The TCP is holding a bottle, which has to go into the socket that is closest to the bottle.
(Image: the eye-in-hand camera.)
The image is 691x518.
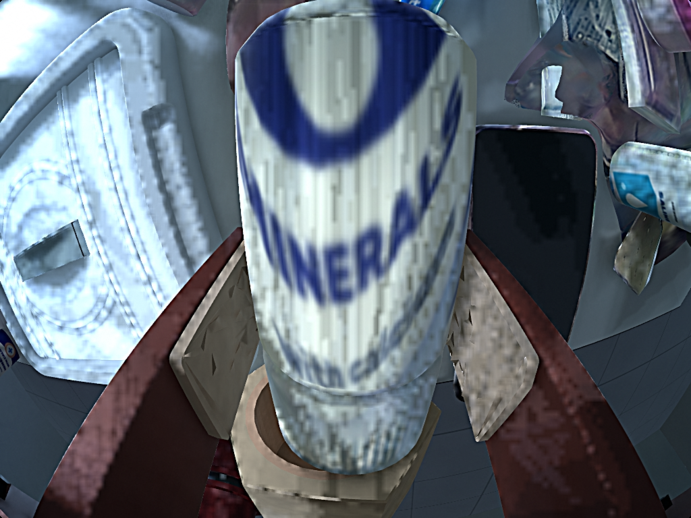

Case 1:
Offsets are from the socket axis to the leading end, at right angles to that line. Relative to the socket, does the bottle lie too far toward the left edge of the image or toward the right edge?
It lies too far toward the right edge.

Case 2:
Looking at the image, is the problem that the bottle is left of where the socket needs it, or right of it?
It's right of it.

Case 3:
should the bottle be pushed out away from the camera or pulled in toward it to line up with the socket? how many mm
pushed out away from the camera, 3.6 mm
